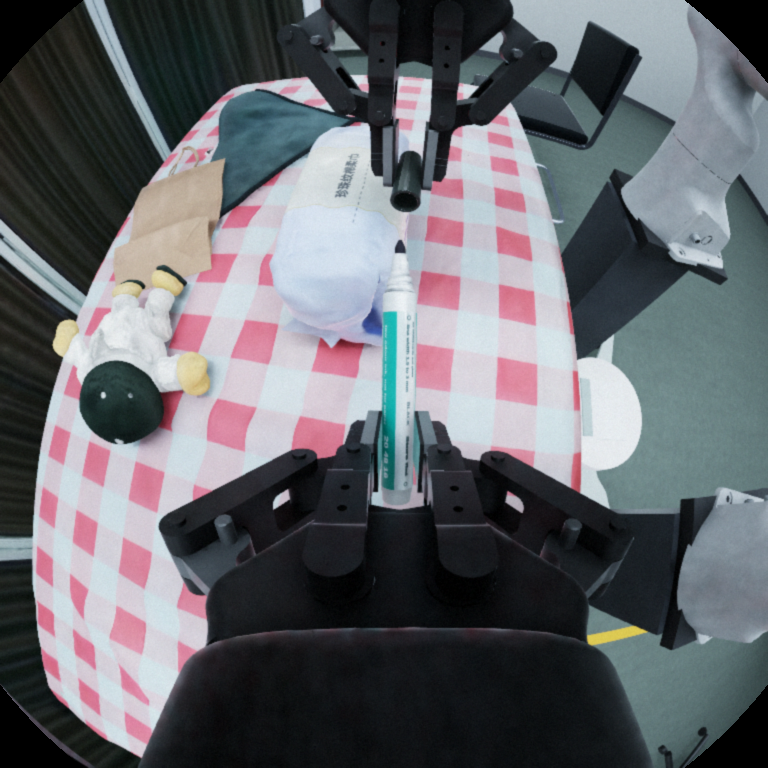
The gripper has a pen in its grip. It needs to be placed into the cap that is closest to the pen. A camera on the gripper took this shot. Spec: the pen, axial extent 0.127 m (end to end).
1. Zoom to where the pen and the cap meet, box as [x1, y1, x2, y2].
[340, 160, 500, 320]
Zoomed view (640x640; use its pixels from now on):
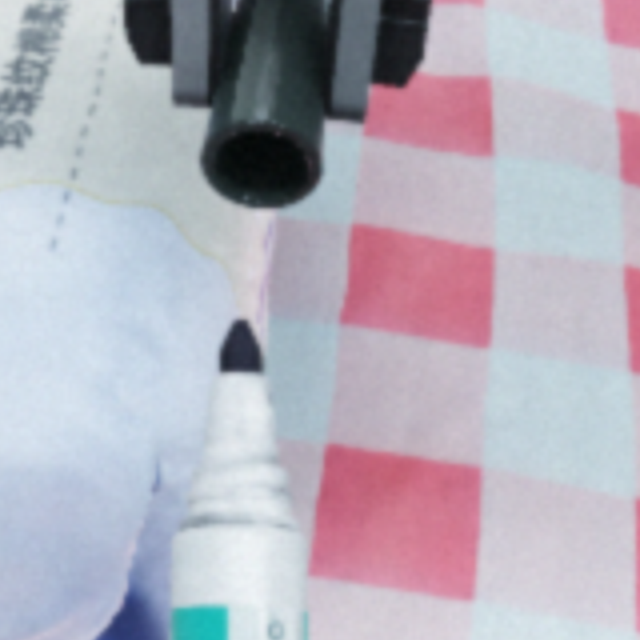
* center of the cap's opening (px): (261, 167)
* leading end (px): (241, 320)
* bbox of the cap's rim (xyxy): [213, 131, 308, 201]
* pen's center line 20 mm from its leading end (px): (240, 481)
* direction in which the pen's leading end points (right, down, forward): [0.01, -0.99, -0.10]
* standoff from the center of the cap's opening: 30.7 mm
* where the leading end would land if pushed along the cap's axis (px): (261, 157)
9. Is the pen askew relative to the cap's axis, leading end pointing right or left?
left
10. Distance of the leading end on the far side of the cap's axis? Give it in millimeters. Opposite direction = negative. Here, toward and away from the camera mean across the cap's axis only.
-1.8
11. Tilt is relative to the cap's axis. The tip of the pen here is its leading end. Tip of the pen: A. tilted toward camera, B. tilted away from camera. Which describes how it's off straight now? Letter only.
A
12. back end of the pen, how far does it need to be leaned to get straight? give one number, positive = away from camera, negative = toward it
-24°
